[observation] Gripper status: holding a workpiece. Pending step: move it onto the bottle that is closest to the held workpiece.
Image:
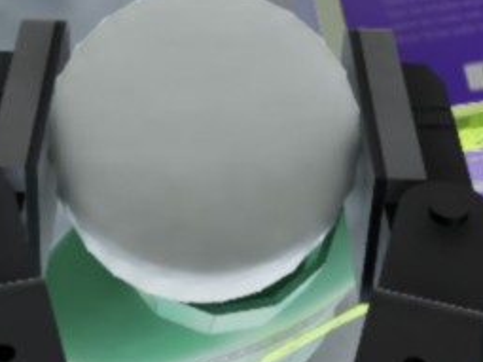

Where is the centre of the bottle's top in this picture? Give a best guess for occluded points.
(225, 196)
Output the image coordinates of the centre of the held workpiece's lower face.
(199, 167)
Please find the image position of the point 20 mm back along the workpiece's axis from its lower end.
(203, 147)
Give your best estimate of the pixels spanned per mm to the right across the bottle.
6.3
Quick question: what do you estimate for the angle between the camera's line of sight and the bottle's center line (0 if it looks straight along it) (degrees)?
12
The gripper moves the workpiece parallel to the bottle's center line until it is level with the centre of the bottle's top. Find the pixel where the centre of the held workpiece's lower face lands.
(198, 175)
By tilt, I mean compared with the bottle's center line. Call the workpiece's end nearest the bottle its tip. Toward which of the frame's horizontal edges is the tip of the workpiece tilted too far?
Toward the top edge
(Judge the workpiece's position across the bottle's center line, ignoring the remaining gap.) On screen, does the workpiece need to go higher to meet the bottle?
No
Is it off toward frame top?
Yes
